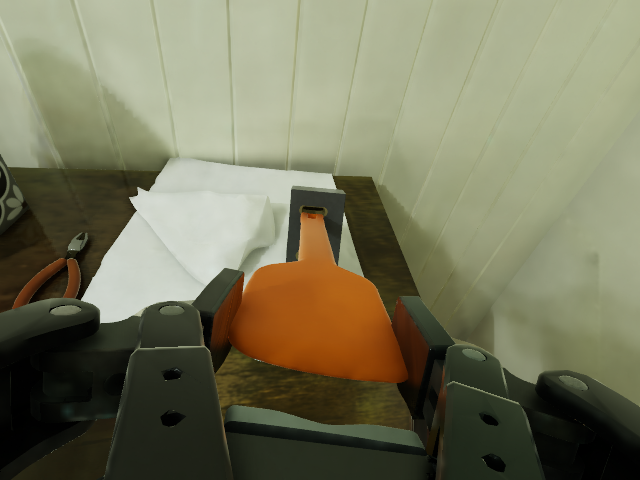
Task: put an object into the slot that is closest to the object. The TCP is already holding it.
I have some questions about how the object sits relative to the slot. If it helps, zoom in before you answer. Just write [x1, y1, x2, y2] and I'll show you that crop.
[260, 170, 360, 270]
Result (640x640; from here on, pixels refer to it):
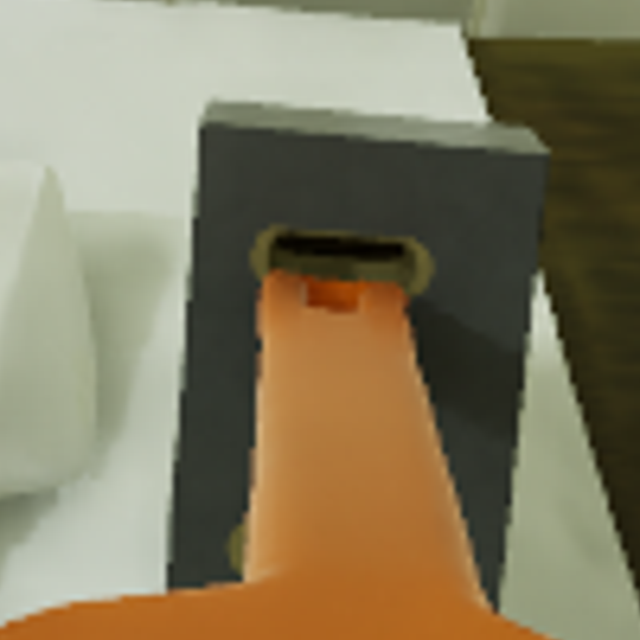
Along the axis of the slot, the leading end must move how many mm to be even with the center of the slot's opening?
Can't tell exactly when looking along the axis: roughly 0 to 10 mm. A look from the side would settle it.
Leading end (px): (333, 295)
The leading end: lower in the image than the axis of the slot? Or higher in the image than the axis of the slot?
Lower
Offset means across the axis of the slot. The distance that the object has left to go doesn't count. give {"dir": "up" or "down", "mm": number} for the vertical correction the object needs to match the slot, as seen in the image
{"dir": "up", "mm": 4.7}
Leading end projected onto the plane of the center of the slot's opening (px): (333, 293)
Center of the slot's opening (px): (342, 263)
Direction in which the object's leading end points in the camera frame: [-0.03, -0.24, 0.97]
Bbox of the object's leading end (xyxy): [263, 271, 402, 317]
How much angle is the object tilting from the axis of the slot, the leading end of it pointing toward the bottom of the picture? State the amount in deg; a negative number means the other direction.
1
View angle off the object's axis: 10 degrees
